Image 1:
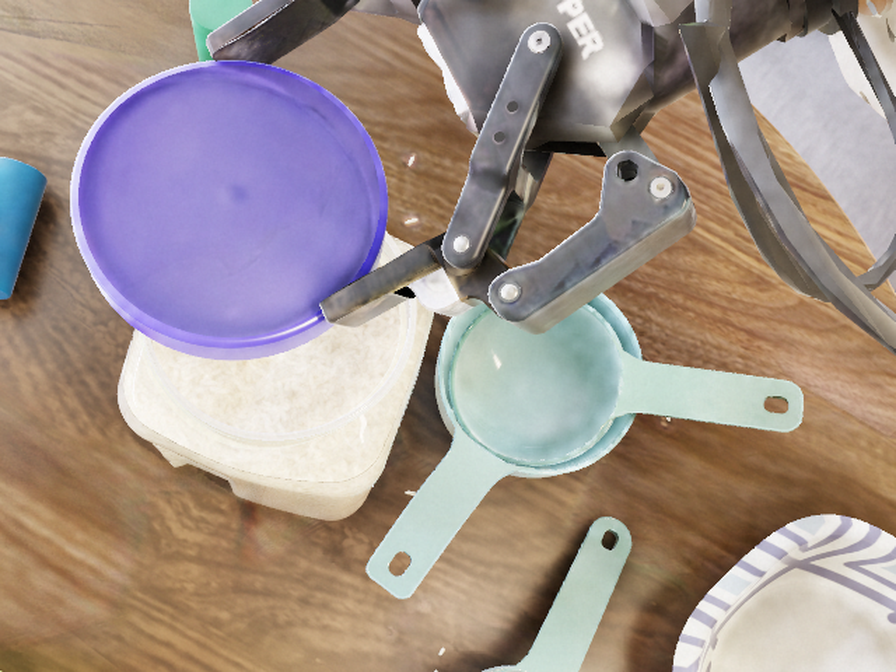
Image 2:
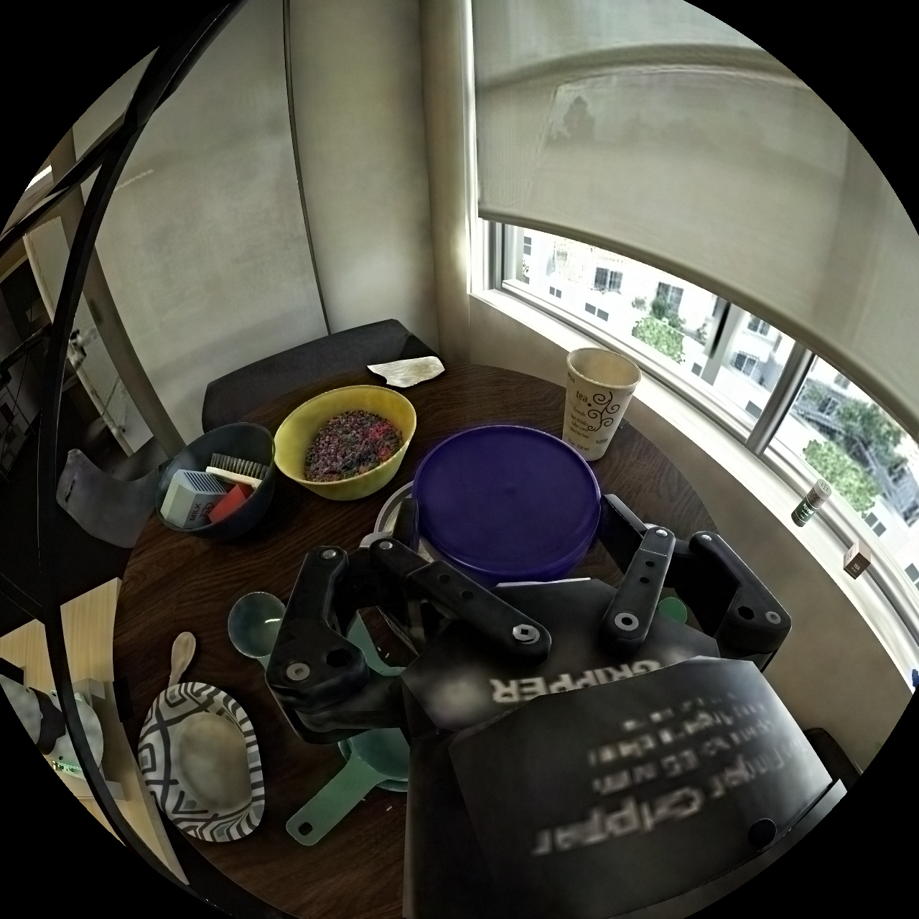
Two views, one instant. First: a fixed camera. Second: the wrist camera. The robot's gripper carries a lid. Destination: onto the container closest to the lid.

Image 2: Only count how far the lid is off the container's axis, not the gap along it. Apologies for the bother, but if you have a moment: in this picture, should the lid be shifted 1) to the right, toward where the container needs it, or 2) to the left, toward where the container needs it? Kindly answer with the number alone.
2

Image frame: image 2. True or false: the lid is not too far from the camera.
False

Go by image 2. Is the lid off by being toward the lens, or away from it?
Away from the lens, 6 mm.

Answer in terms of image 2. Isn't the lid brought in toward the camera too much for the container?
No
